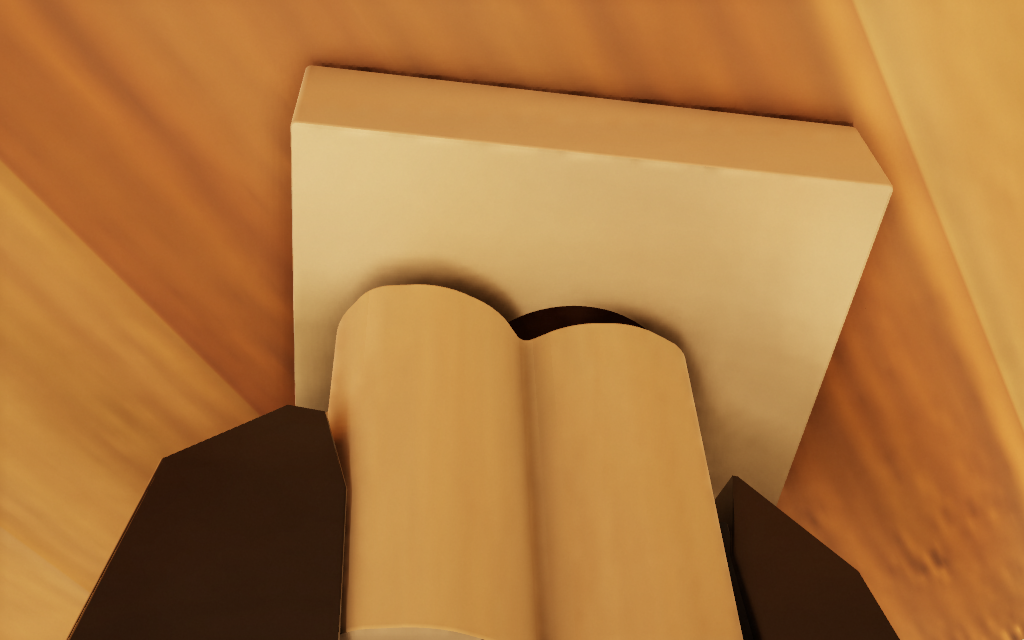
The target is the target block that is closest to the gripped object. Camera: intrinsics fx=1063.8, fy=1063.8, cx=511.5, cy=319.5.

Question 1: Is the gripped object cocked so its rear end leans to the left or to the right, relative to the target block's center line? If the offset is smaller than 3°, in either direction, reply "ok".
ok

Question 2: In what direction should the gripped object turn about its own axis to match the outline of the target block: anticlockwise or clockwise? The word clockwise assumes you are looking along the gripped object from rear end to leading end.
Anticlockwise

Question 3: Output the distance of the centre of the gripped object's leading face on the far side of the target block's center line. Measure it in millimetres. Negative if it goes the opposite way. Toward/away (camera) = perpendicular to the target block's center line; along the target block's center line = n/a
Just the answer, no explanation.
-0.4

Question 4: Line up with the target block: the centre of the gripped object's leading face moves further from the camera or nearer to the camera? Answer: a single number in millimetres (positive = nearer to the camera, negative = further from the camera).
-0.4

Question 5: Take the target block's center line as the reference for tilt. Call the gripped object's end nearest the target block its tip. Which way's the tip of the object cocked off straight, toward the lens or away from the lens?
Toward

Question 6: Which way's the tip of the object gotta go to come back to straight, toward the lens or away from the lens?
Away

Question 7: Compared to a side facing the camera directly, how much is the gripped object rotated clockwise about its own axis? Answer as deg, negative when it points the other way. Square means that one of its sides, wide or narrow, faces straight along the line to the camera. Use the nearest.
18

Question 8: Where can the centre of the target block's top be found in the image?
[562, 391]

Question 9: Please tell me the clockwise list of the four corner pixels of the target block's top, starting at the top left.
[288, 122], [908, 174], [751, 578], [294, 558]

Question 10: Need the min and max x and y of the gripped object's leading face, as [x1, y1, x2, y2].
[293, 266, 709, 522]

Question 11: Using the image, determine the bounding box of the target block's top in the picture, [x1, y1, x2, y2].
[288, 122, 908, 578]

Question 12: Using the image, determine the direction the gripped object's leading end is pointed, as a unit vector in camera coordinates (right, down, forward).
[-0.04, -0.71, 0.70]

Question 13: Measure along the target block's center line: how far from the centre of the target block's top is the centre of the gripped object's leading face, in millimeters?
2.2 mm

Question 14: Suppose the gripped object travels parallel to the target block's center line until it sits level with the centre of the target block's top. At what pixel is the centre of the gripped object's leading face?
[488, 393]

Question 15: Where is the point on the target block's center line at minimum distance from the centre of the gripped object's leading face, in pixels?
[564, 410]

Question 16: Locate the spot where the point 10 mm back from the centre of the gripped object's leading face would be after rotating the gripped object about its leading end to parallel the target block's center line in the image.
[492, 506]
